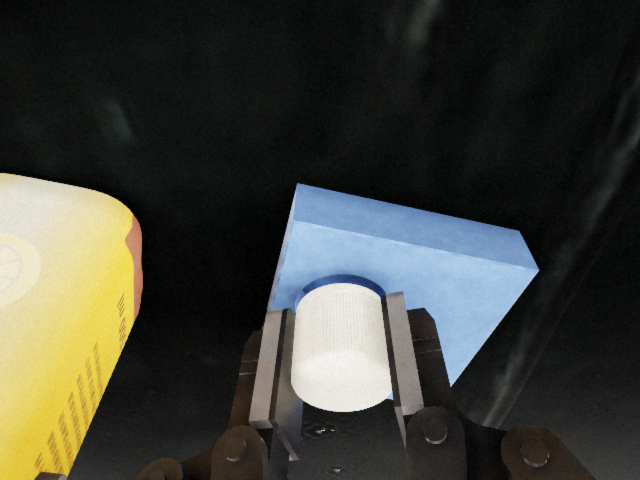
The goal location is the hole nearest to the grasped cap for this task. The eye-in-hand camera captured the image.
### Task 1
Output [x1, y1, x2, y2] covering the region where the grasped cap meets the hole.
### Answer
[200, 230, 400, 430]
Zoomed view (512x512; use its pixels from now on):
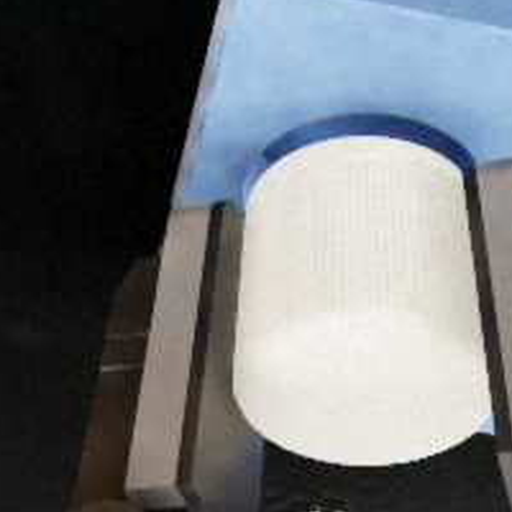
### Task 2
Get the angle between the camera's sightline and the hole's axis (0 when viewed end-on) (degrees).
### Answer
48.1
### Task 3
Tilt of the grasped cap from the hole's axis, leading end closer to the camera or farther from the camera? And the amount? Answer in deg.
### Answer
0.1° farther
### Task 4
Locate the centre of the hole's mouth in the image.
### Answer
(364, 201)
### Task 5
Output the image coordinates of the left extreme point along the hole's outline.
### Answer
(243, 202)
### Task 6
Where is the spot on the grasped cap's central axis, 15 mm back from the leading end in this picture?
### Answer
(365, 319)
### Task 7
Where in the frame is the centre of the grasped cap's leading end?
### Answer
(363, 218)
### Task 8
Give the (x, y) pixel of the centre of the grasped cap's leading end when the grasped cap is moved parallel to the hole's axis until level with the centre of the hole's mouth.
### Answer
(362, 170)
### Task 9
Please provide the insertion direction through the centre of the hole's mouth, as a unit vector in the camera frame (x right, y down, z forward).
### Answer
[0.02, -0.64, 0.77]
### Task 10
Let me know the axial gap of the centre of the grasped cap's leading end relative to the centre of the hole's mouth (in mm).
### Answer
8.1
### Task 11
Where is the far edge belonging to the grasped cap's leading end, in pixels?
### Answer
(364, 292)
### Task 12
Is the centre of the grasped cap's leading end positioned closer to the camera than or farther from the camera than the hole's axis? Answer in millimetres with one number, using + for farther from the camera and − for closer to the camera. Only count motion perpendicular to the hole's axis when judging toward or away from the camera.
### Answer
-5.8
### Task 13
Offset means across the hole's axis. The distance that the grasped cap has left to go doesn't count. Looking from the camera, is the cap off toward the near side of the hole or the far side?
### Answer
Near side
